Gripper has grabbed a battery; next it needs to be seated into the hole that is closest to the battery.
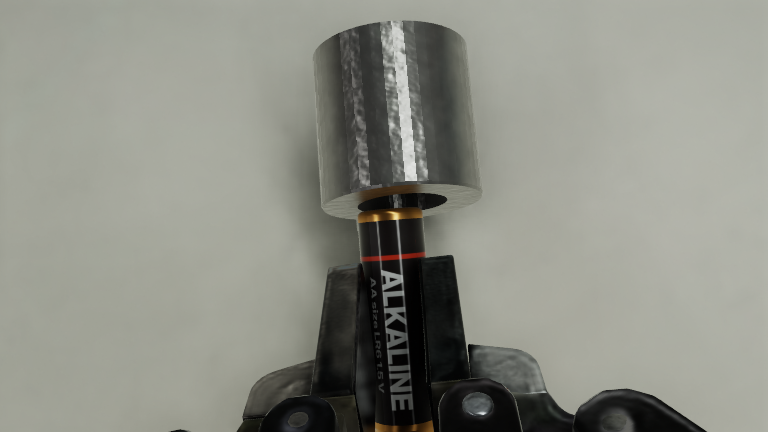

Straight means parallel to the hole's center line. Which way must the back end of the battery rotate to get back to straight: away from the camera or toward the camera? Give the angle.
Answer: Toward the camera, 10°

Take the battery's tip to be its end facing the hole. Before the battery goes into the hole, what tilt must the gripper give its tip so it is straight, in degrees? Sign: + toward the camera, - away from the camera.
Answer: -10°

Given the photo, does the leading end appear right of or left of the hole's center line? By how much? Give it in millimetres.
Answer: left, 2.9 mm

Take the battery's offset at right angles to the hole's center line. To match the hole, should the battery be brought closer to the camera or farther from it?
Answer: Farther

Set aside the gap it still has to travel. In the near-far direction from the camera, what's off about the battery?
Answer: It's too near the camera.

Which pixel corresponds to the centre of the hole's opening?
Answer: (402, 203)

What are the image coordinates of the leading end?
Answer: (389, 209)

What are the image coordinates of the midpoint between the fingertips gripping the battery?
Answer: (394, 301)

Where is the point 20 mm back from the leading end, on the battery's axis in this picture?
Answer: (397, 303)

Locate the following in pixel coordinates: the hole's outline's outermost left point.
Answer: (356, 207)

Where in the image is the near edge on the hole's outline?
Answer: (401, 193)

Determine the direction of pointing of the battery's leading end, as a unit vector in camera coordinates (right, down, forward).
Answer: [-0.08, -1.00, 0.03]

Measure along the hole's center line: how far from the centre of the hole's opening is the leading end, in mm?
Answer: 1.4 mm

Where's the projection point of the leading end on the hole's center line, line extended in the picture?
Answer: (402, 210)

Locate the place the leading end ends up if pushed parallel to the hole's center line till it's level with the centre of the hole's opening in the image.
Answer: (389, 203)

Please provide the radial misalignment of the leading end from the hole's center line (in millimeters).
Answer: 3.3 mm
